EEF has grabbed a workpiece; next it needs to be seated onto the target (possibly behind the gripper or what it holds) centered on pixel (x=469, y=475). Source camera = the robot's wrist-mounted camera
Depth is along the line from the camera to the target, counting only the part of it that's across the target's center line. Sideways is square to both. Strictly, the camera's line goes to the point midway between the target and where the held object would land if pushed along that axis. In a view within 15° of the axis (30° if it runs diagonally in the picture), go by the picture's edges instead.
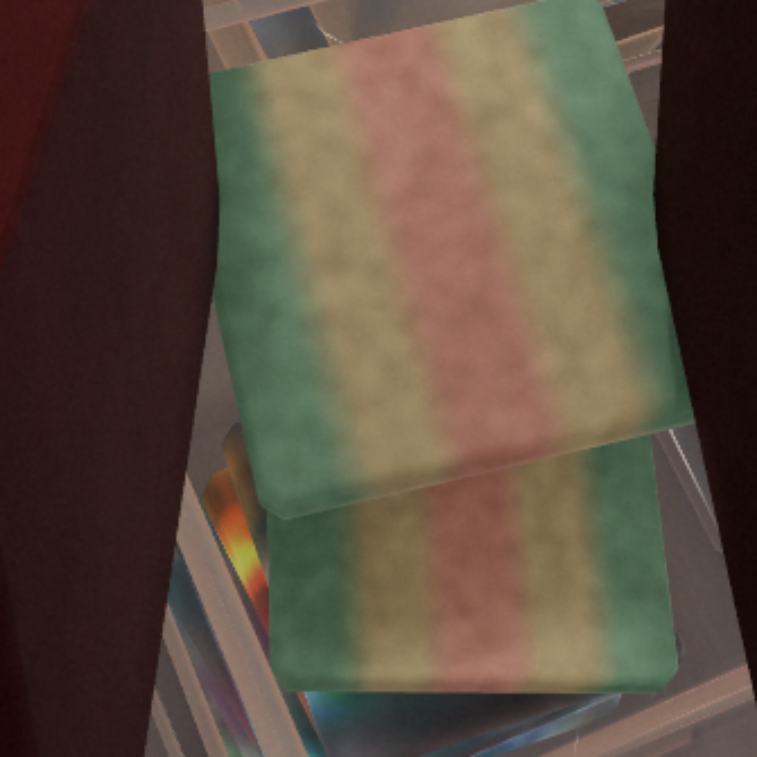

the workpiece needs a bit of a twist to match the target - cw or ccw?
cw

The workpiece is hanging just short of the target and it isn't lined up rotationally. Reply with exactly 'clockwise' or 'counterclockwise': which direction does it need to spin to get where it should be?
clockwise

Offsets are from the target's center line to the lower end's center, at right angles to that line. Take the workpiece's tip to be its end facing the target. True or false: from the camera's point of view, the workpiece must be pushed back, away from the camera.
False

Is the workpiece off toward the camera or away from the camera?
away from the camera

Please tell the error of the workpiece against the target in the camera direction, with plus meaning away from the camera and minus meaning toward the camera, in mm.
+1 mm

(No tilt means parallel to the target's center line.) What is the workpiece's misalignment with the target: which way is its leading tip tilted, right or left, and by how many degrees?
Right, 10.9 degrees

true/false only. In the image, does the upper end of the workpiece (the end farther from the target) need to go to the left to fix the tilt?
false

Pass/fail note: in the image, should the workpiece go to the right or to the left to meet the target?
To the right

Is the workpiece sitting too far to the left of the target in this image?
Yes

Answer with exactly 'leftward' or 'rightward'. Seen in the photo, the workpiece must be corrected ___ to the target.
rightward
